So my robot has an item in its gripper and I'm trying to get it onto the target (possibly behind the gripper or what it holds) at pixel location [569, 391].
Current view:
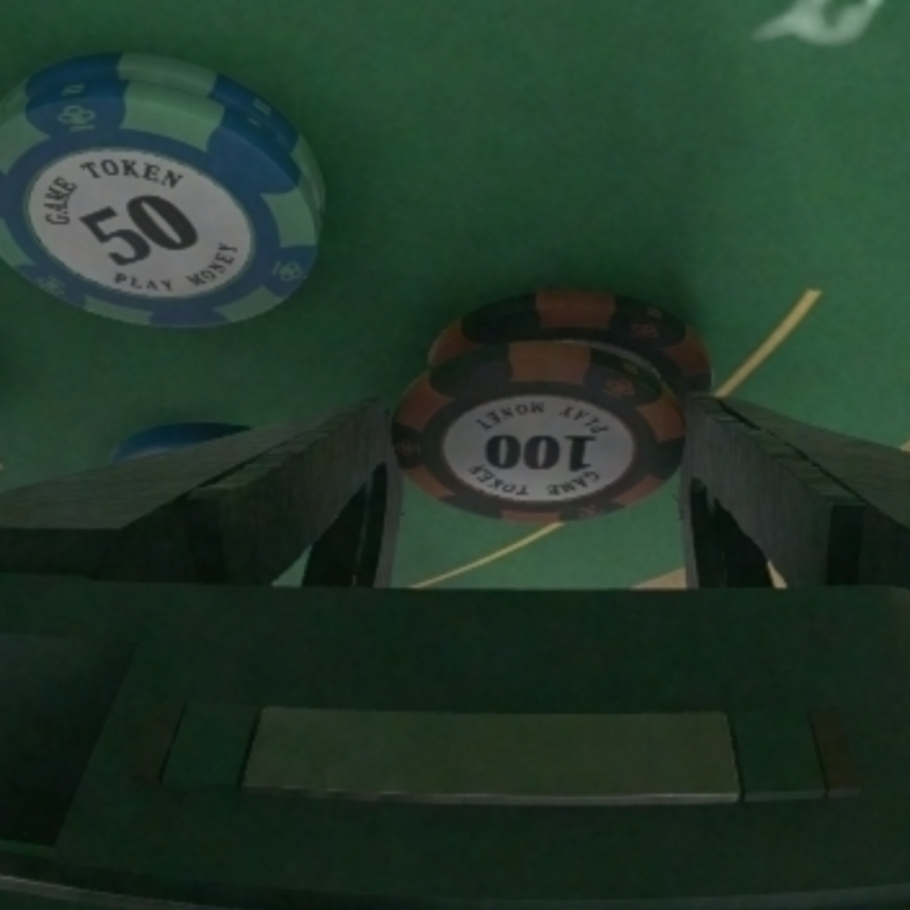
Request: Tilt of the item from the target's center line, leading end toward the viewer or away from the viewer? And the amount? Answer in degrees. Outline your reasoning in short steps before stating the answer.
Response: If it were straight, the item would be seen about 62° from end-on
It's seen about 55° from end-on
Its rear end leans 62 - 55 = 7° toward the viewer, so its leading end points away from the viewer
Answer: 7° away

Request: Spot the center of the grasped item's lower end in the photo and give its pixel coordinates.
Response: [538, 433]

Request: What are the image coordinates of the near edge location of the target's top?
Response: [572, 307]

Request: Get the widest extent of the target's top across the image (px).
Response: 286

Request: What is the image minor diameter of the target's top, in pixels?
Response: 147

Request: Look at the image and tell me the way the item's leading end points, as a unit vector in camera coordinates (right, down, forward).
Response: [0.02, -0.86, 0.52]

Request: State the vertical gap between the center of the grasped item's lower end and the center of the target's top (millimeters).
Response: 6.6

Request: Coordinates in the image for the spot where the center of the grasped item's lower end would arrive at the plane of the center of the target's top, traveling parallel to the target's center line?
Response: [539, 391]
